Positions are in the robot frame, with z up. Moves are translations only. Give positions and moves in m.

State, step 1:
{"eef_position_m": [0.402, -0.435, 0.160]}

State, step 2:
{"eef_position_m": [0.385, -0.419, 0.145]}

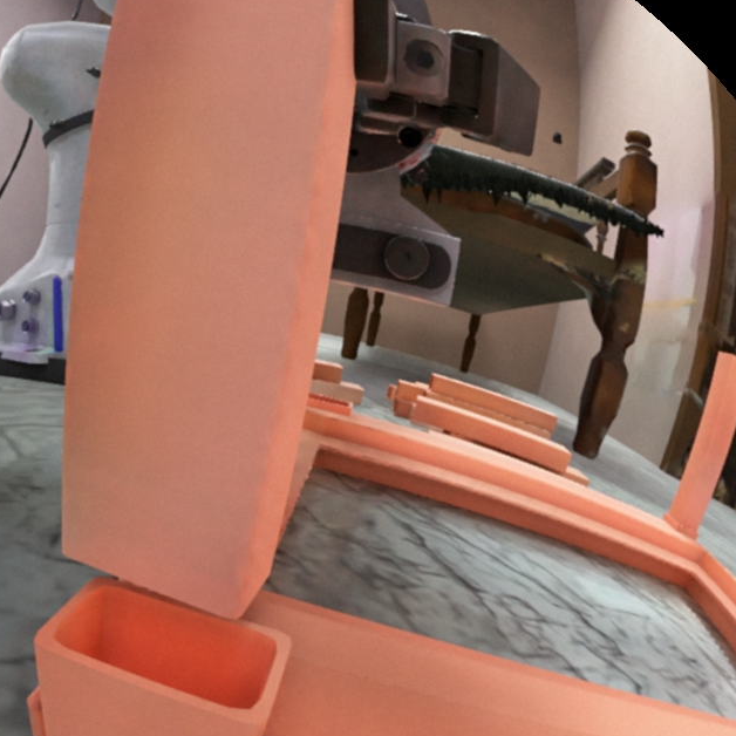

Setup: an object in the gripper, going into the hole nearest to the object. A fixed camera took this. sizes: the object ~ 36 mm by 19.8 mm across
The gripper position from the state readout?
[0.385, -0.419, 0.145]
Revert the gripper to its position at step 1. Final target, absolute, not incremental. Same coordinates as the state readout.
[0.402, -0.435, 0.160]
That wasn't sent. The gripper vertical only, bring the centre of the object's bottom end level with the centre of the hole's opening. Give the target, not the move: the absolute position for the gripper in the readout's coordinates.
[0.385, -0.419, 0.138]
